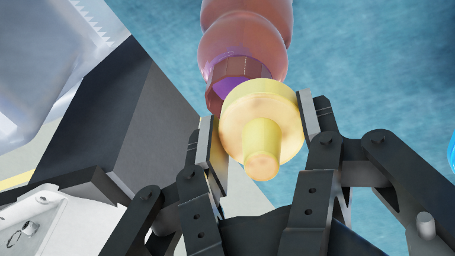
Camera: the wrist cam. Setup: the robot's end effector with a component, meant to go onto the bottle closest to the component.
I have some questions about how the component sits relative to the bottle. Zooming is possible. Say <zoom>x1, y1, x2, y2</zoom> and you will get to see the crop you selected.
<zoom>140, 20, 370, 250</zoom>
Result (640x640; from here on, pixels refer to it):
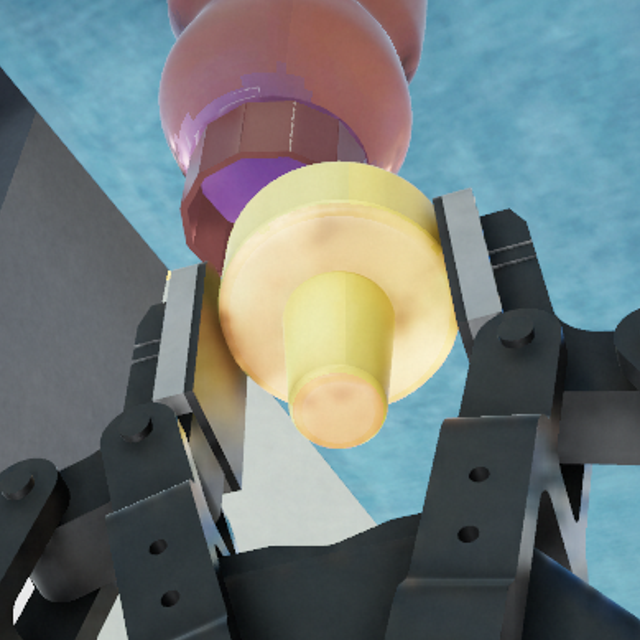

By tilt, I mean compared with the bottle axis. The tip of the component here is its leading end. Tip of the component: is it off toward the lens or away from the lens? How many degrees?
Away from the lens, 15°

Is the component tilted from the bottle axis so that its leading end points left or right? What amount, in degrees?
Left, 1°

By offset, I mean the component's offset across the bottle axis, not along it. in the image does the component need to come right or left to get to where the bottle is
left

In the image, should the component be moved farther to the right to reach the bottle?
No
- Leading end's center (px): x=339, y=263
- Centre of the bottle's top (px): x=272, y=225
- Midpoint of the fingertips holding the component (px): x=336, y=289
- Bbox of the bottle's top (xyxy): [181, 151, 365, 292]
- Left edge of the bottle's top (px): x=180, y=217
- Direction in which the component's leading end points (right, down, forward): [0.07, -0.49, 0.87]
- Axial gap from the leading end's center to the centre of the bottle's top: 9.9 mm
